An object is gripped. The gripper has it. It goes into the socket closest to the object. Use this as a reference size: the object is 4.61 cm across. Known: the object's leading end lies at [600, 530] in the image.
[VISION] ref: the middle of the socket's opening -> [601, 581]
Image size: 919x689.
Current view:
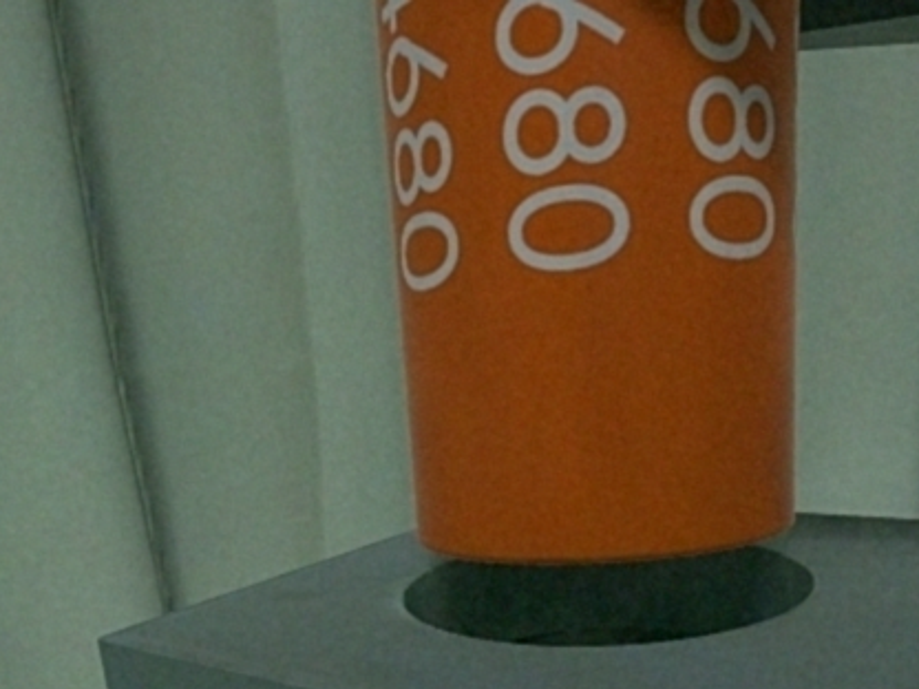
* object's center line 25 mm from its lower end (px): [593, 324]
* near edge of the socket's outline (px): [604, 646]
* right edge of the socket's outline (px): [811, 571]
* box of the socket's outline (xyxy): [404, 535, 814, 645]
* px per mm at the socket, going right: 8.0
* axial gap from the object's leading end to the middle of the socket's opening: 6.5 mm
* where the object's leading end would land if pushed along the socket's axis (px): [602, 580]
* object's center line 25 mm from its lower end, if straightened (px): [592, 324]
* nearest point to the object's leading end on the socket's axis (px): [600, 531]
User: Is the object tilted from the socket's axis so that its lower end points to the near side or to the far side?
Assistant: near side
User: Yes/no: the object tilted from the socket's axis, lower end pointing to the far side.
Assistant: no
